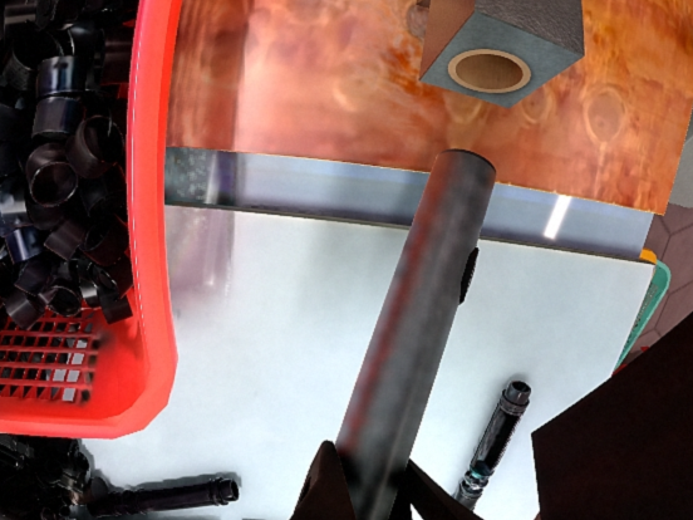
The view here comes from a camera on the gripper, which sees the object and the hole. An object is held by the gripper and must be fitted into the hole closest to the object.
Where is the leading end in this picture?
[466, 167]
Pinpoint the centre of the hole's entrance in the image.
[489, 72]
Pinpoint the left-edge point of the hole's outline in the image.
[455, 69]
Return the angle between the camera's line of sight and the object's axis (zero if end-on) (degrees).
59
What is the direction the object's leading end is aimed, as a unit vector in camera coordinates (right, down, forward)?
[0.31, -0.91, 0.28]
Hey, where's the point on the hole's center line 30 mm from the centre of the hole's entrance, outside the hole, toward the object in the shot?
[483, 139]
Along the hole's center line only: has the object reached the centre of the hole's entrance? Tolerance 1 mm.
No
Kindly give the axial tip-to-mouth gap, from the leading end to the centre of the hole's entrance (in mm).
37
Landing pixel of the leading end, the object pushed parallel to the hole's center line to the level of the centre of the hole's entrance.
[473, 90]
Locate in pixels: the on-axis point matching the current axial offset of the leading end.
[482, 155]
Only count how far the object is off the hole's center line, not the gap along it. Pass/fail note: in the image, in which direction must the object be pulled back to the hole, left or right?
Right
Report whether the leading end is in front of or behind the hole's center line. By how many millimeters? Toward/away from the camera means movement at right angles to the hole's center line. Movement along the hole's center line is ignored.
16 mm behind
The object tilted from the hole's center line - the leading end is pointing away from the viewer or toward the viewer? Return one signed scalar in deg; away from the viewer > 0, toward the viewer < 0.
13
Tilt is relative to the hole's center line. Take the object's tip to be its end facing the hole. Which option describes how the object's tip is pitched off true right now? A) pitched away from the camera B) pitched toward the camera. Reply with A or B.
A
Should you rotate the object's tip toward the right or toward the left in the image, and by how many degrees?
Toward the left, 10°
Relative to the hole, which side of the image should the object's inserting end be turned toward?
Left
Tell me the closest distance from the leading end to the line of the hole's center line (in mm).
17
